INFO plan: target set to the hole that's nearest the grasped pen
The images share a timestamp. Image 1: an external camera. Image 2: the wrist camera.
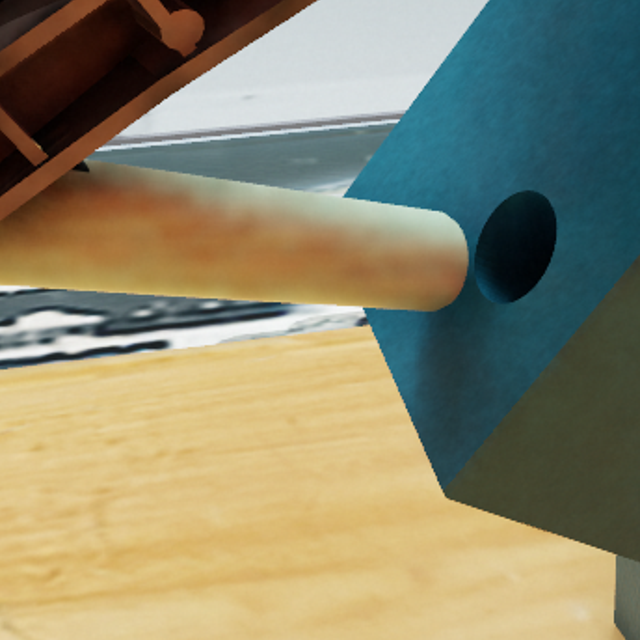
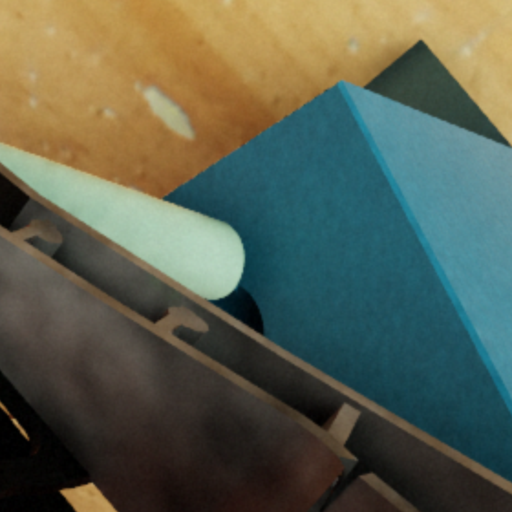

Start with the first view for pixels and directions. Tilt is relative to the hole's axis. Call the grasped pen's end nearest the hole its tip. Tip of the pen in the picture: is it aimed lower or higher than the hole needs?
higher
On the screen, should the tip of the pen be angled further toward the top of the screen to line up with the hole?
No
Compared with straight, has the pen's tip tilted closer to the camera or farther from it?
Farther from the camera.
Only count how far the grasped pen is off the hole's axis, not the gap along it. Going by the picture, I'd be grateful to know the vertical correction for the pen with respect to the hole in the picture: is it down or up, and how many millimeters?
Up, 4.1 mm
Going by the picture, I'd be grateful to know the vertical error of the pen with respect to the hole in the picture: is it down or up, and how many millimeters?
Down, 4.1 mm
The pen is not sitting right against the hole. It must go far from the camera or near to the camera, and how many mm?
Near to the camera, by 6.4 mm.
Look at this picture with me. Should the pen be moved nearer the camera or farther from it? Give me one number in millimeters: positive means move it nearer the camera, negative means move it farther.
+6.4 mm
